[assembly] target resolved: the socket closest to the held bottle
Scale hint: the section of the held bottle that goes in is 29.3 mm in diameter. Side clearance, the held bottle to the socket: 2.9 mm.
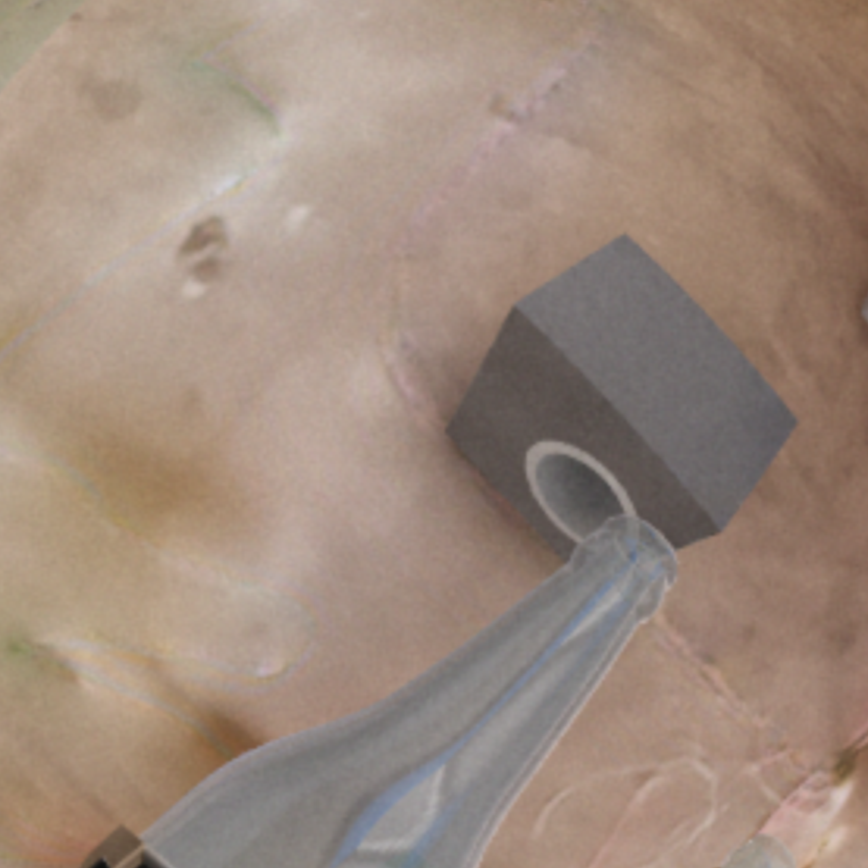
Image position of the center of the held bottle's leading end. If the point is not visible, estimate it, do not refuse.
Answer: (643, 548)
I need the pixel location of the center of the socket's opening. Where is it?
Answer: (579, 501)
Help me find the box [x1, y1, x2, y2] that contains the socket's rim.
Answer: [535, 453, 627, 546]
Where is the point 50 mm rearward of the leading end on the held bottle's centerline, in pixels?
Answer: (531, 670)
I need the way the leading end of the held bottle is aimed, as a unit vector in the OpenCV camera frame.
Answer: [0.72, -0.63, 0.29]
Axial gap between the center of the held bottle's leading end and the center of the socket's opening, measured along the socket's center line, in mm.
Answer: 0.1 mm
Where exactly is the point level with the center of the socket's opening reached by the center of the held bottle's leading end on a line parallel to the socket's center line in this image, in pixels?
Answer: (643, 548)
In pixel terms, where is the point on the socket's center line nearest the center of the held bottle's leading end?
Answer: (579, 501)
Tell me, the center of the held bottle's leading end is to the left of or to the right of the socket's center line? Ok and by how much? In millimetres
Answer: Right, 23.5 mm
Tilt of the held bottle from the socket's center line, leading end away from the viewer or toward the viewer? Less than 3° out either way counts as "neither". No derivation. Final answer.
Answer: neither
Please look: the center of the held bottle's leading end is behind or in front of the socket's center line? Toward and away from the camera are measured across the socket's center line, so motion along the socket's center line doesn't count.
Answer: In front
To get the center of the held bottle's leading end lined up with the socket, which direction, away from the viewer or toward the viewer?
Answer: Away
